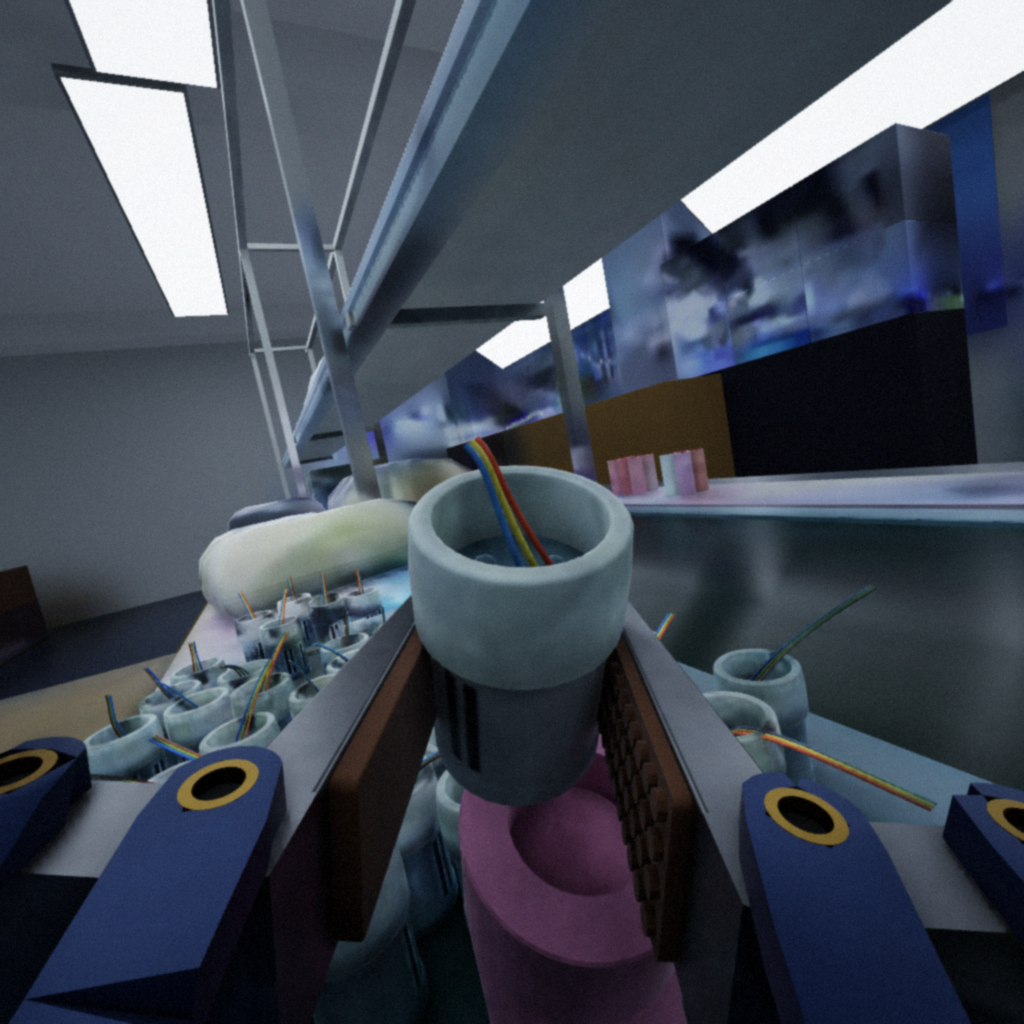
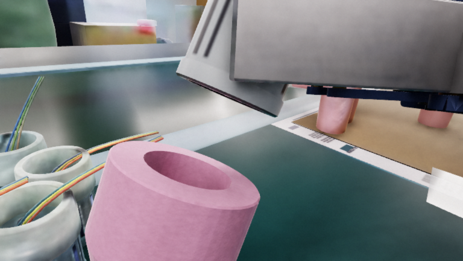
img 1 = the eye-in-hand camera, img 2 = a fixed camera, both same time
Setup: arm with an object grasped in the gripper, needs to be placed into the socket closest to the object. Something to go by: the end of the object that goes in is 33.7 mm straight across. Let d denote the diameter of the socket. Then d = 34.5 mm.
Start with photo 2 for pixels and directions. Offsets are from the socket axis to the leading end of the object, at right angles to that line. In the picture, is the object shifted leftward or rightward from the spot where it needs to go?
It's shifted rightward.
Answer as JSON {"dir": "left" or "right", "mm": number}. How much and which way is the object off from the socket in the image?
{"dir": "right", "mm": 3.9}
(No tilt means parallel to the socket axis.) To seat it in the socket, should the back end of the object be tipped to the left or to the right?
left
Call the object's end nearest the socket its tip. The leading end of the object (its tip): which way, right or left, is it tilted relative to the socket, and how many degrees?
Left, 3°
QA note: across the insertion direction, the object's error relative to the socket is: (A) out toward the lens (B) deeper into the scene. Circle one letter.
A
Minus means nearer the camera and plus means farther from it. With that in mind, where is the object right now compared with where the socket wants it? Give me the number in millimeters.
-14.8 mm
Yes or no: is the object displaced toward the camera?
Yes
